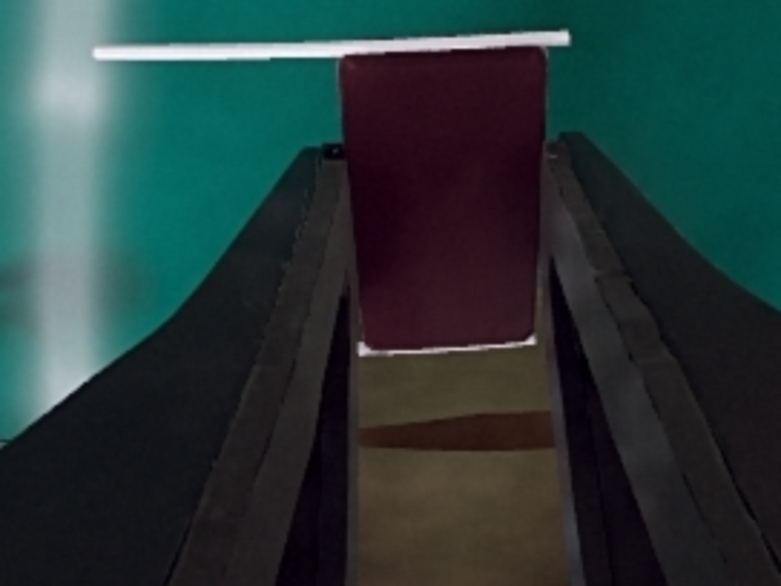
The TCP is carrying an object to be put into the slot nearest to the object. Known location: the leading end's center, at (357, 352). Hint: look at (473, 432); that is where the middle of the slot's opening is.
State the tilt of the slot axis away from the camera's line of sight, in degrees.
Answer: 41.3°
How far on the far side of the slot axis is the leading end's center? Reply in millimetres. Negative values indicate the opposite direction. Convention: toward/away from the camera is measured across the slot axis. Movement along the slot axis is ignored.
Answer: -11
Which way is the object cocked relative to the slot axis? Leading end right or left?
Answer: right
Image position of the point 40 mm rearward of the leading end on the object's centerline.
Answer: (331, 73)
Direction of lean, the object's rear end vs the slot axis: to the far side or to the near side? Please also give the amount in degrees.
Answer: far side, 0.2°
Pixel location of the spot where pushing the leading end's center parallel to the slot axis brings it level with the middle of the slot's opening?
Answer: (360, 480)
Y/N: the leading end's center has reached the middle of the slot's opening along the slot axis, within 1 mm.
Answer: no
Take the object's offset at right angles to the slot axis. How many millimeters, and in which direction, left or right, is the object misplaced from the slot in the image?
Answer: 16 mm, left
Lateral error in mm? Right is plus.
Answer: -16 mm
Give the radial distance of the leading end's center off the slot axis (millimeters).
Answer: 20 mm
